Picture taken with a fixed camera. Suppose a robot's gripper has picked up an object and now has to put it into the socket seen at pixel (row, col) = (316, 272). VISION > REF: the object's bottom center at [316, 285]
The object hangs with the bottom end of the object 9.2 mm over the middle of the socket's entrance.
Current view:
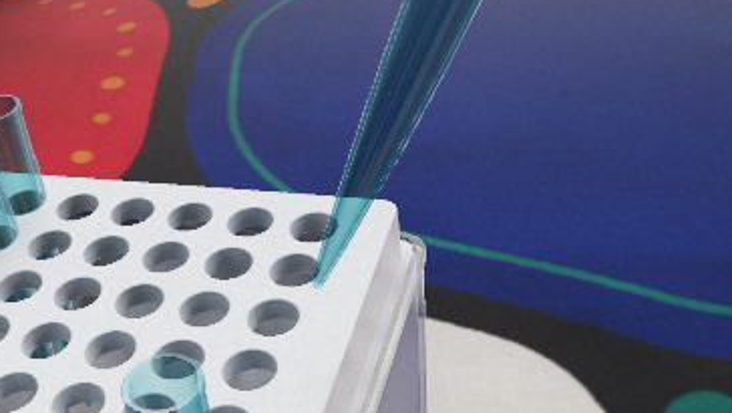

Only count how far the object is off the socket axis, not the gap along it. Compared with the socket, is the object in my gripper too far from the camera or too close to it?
It's too close to the camera.
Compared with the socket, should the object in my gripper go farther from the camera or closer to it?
It should go farther from the camera.
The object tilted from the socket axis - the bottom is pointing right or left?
left
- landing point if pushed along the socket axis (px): [323, 336]
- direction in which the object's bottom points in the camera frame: [-0.19, 0.62, 0.76]
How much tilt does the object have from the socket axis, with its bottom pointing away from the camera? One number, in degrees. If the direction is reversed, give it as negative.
13
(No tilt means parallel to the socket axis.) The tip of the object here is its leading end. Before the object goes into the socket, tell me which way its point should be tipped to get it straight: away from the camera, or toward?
Toward
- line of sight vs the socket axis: 48 degrees
